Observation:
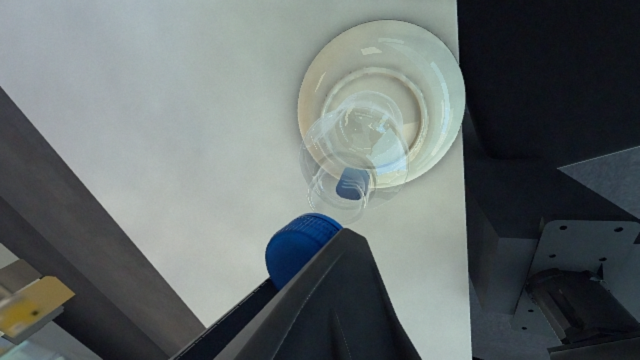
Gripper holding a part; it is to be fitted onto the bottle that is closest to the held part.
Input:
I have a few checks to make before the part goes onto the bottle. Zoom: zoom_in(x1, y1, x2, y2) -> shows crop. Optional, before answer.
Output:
zoom_in(240, 160, 430, 350)
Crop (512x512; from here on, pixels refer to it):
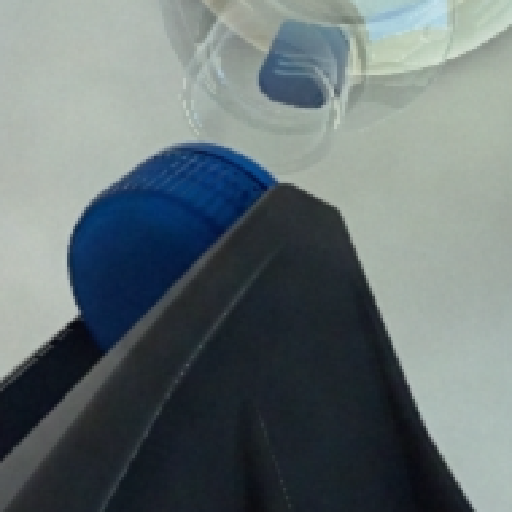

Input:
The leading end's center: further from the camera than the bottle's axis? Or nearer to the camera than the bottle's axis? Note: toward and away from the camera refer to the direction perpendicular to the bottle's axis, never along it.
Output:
Further

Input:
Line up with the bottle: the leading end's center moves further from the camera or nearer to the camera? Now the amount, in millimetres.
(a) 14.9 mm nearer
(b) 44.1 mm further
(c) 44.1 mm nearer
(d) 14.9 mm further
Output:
a

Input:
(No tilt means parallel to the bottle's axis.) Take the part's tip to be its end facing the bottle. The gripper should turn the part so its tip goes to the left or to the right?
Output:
So the tip goes to the left.

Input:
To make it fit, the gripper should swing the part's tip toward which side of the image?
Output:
Left

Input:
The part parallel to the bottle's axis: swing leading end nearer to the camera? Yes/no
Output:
Yes

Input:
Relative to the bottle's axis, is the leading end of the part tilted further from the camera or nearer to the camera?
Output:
Further
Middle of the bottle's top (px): (257, 110)
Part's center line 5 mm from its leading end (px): (199, 257)
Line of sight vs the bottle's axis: 36.4°
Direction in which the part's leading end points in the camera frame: [0.48, -0.24, 0.85]
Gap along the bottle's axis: 14.4 mm
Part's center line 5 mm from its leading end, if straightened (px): (205, 265)
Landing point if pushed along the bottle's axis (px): (240, 178)
